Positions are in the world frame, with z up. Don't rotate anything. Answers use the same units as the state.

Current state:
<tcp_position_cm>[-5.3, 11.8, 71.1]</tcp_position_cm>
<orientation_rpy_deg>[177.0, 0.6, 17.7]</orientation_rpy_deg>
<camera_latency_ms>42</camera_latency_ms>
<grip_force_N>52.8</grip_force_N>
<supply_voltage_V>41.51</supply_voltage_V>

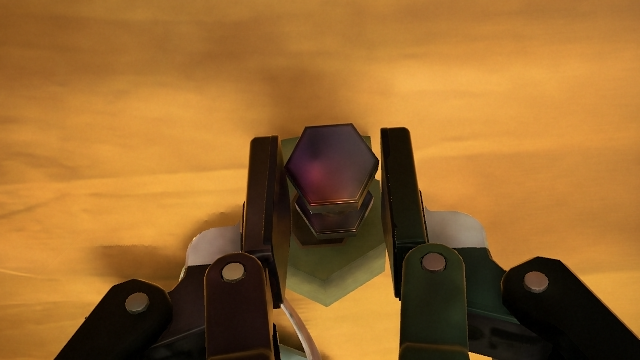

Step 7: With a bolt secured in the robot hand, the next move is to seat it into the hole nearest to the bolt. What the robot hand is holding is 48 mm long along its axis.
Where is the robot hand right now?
[-5.3, 11.8, 71.1]
